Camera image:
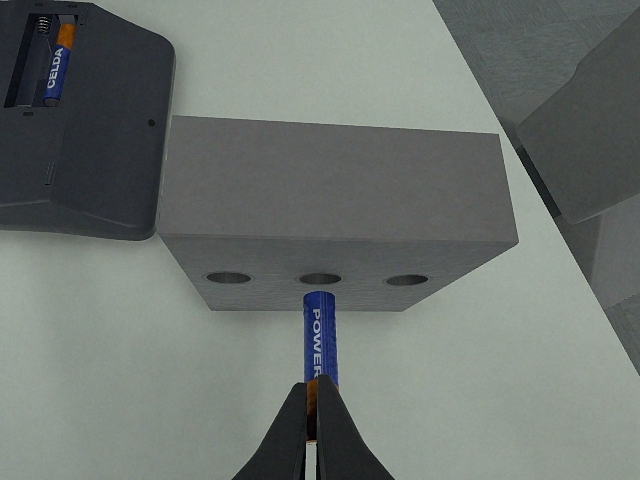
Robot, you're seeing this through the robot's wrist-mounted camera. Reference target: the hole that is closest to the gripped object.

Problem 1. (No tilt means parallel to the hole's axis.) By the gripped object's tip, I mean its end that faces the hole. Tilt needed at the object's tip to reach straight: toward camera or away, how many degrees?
Toward, 11°

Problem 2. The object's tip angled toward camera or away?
away

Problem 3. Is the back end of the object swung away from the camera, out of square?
No

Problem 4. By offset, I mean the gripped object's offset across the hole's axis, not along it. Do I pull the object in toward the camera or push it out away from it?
Push it out away from the camera, 7.7 mm.
